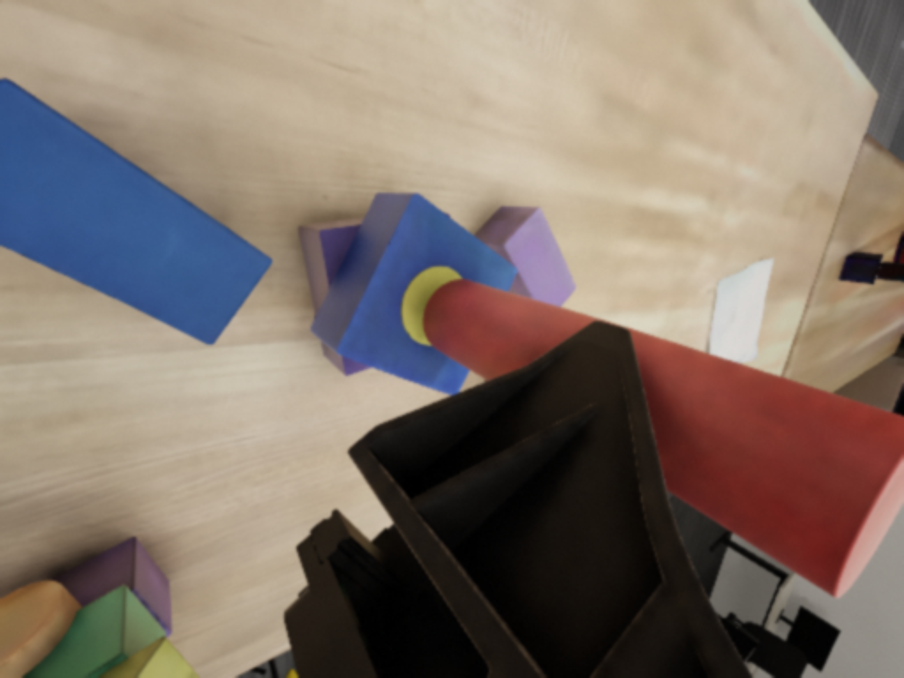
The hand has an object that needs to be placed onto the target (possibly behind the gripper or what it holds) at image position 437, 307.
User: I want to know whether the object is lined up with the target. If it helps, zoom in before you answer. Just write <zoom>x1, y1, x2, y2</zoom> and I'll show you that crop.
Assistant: <zoom>210, 70, 750, 610</zoom>
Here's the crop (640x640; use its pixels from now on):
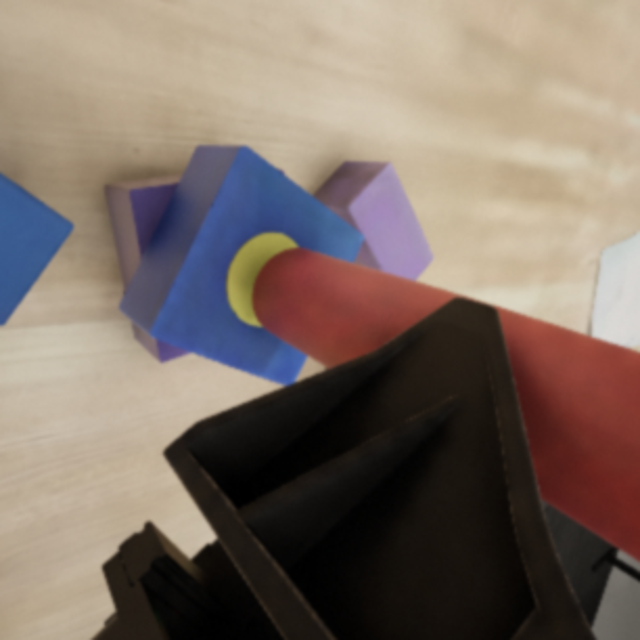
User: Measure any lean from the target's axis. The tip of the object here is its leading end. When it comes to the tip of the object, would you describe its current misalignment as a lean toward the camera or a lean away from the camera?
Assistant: Away
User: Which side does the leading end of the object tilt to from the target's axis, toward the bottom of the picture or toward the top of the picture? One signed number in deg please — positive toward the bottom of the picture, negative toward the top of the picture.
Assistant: -2
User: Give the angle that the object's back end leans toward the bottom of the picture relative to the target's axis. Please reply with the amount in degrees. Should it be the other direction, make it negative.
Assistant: 2
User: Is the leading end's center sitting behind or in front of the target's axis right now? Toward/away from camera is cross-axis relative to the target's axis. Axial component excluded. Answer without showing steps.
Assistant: behind
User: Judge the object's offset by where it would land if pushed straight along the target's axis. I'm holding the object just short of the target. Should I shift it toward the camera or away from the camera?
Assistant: I should shift it toward the camera.
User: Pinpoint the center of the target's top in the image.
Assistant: (269, 280)
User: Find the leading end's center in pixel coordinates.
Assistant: (292, 292)
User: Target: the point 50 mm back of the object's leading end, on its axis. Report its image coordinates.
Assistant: (373, 330)
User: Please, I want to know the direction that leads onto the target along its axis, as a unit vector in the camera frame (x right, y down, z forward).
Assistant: [-0.57, -0.28, 0.77]
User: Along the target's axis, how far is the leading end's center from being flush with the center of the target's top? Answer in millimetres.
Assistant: 3.1 mm
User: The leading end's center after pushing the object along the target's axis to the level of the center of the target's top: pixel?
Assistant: (287, 290)
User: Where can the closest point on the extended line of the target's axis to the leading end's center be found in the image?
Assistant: (273, 282)
